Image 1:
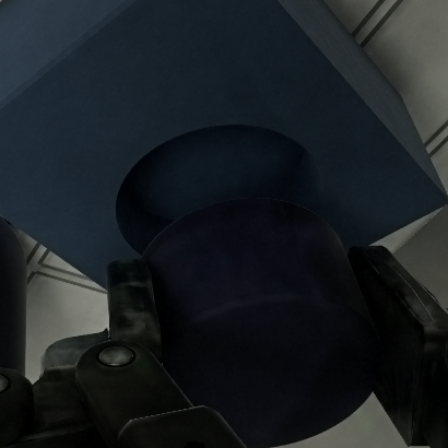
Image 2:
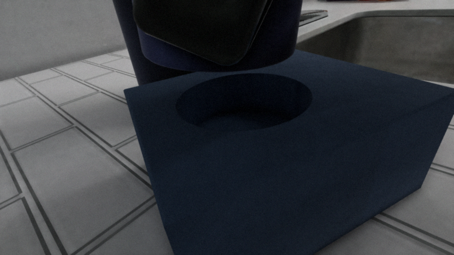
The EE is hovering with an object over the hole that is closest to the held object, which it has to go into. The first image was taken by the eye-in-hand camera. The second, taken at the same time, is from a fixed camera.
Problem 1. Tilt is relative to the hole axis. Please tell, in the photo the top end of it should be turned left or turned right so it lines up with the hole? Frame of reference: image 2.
left

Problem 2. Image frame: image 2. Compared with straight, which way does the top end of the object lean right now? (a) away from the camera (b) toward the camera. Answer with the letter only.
b

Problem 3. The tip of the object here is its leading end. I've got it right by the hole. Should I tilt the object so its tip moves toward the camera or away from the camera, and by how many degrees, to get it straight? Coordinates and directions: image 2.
Tip toward the camera, 2°

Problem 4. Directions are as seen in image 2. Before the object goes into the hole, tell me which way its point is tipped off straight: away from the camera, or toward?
Away

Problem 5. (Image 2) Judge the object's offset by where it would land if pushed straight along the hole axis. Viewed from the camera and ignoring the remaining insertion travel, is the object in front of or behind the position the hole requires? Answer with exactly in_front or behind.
in_front

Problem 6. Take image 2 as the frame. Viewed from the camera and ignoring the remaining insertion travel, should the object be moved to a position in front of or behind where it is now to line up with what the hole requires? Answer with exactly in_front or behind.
behind

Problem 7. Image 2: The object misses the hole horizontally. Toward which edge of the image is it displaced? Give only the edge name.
left
